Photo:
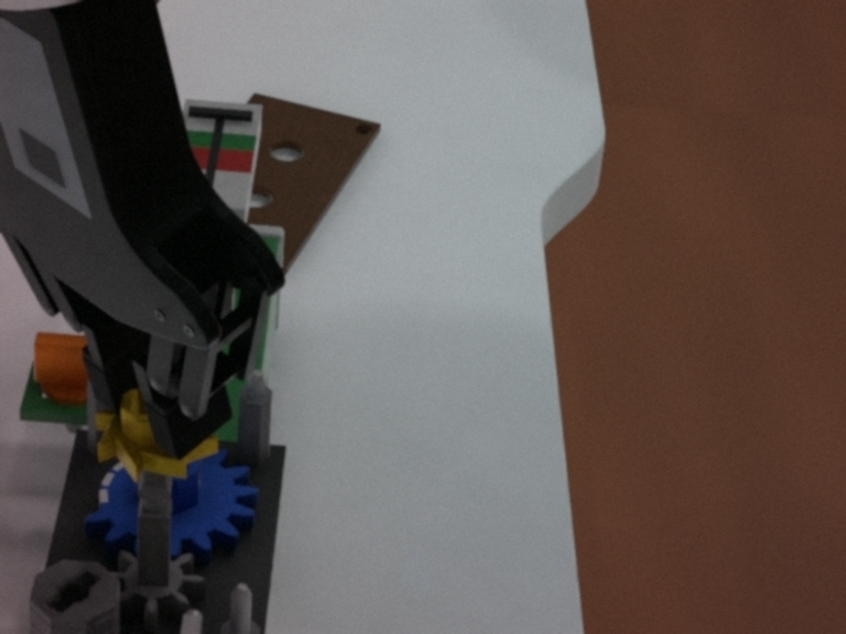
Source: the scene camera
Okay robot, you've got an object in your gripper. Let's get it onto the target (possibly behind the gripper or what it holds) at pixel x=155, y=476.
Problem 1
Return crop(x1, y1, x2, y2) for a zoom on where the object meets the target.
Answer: crop(60, 350, 250, 540)
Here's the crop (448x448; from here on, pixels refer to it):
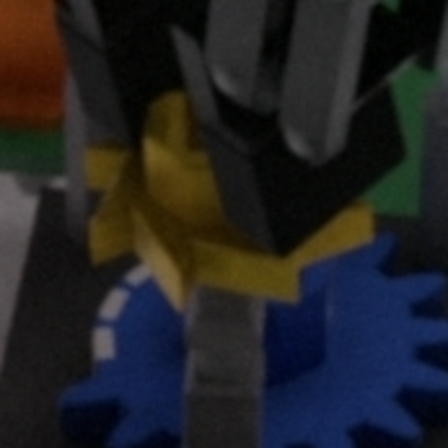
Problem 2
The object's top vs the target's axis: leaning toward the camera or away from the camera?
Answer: toward
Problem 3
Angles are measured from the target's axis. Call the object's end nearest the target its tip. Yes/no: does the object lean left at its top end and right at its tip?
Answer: yes
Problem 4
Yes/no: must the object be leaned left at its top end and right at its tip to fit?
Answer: no
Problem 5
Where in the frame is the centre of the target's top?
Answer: (224, 296)
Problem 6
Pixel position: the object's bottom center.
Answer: (229, 214)
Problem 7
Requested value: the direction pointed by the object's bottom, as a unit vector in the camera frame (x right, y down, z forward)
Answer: [-0.03, 0.77, 0.64]
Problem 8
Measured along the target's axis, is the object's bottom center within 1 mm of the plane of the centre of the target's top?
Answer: no
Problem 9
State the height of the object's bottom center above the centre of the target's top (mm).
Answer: 11.4 mm
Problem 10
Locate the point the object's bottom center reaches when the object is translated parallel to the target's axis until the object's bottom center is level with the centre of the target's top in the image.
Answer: (228, 295)
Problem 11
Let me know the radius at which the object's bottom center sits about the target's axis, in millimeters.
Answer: 0.4 mm
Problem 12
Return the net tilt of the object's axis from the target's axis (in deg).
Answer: 3°
